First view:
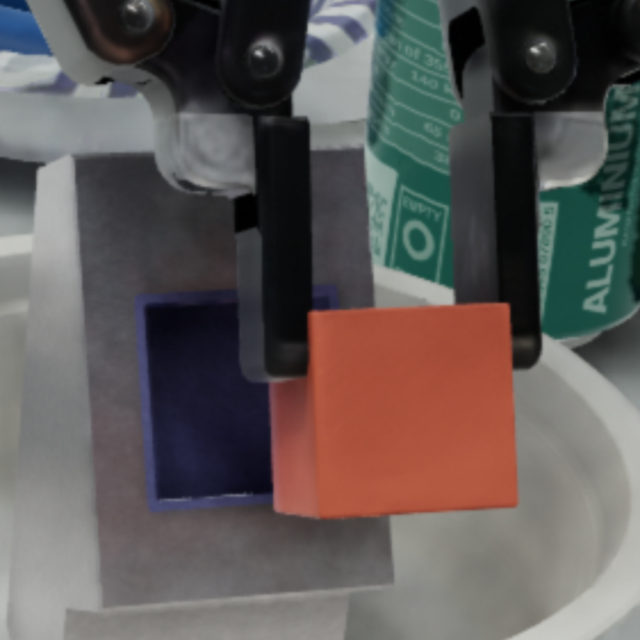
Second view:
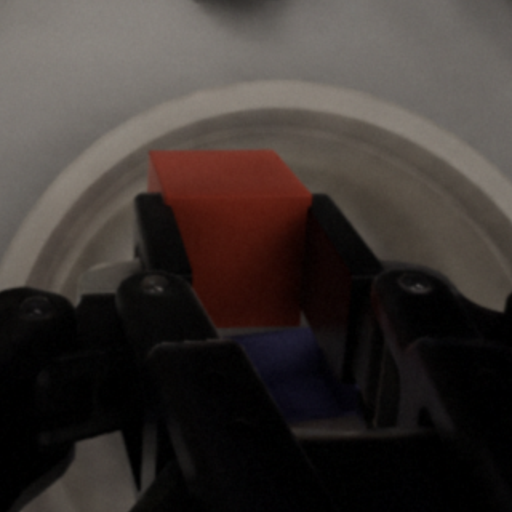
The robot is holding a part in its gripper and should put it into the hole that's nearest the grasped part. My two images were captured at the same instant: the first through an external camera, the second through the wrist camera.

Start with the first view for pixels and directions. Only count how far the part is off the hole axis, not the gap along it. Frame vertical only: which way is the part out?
Toward the bottom
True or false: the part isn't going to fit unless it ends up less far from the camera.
True
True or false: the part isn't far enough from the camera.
False
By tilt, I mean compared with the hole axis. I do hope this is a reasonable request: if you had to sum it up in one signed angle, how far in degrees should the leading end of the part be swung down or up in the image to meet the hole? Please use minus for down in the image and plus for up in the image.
-2.8°
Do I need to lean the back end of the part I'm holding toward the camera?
No.
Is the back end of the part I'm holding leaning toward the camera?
Yes.
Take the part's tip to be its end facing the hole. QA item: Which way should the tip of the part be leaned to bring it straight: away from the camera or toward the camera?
The tip should be leaned 5.3° toward the camera.
